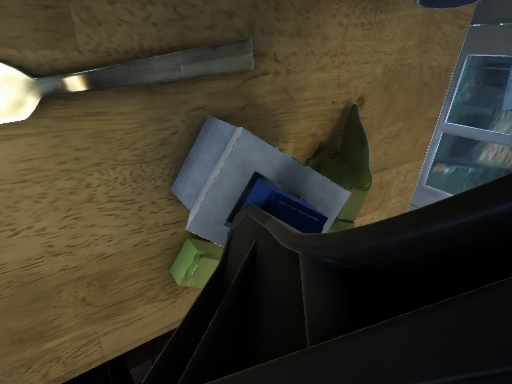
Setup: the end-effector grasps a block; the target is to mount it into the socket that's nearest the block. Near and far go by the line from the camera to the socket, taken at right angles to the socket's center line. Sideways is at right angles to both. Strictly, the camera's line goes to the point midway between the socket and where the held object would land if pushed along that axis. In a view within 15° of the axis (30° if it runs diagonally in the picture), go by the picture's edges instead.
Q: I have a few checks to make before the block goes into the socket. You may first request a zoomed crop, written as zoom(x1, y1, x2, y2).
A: zoom(190, 140, 330, 280)
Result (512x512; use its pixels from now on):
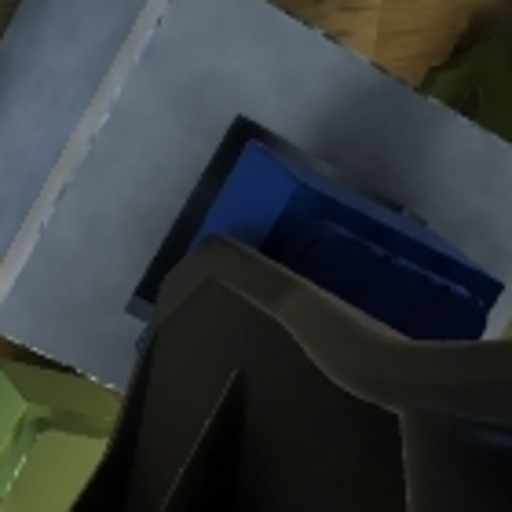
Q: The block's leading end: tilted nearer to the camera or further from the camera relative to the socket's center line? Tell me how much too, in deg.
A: Nearer, 8°
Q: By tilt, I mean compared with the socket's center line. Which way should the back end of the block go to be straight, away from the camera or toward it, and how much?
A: Toward the camera, 8 degrees.
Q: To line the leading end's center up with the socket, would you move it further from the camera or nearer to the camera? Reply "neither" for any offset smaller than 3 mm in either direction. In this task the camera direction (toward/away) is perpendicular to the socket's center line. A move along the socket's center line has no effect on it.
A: neither
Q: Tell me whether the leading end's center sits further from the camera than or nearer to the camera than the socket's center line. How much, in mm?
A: Further, 0.6 mm
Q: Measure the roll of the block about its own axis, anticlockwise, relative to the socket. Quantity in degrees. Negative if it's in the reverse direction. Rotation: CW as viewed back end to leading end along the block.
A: 1
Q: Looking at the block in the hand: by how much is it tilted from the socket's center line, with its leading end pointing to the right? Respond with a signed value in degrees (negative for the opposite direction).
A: -4
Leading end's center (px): (289, 288)
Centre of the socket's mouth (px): (277, 265)
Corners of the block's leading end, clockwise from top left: (249, 137), (437, 233), (325, 423), (133, 346)
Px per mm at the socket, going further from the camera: 6.5
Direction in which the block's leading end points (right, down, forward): [-0.27, -0.30, 0.92]
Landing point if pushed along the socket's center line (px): (278, 269)
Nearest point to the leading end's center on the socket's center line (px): (289, 284)
